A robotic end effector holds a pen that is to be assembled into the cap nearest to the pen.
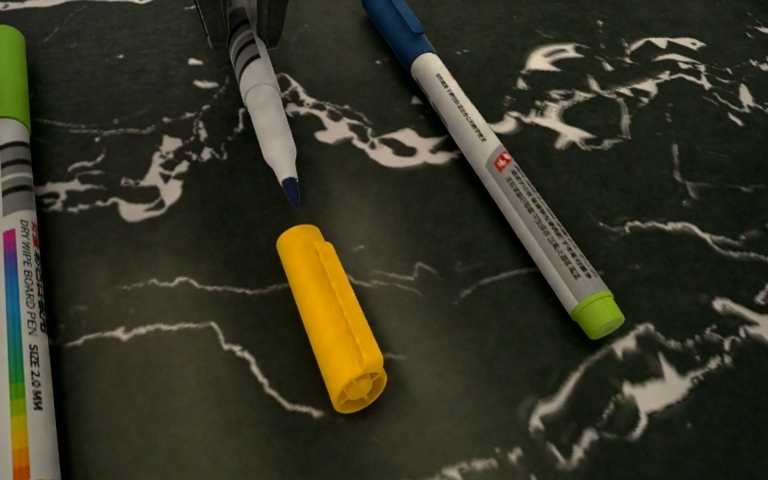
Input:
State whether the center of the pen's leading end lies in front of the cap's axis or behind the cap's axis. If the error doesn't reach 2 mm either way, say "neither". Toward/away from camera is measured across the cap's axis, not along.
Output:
in front

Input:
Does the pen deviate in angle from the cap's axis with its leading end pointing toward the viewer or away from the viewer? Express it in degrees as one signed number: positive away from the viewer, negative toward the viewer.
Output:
2
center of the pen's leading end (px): (297, 206)
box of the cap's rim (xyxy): [279, 226, 317, 252]
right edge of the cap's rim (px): (317, 232)
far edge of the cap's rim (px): (303, 250)
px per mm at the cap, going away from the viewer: 2.5
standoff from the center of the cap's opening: 2 mm
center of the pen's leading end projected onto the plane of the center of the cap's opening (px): (300, 214)
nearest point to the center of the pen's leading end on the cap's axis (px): (295, 232)
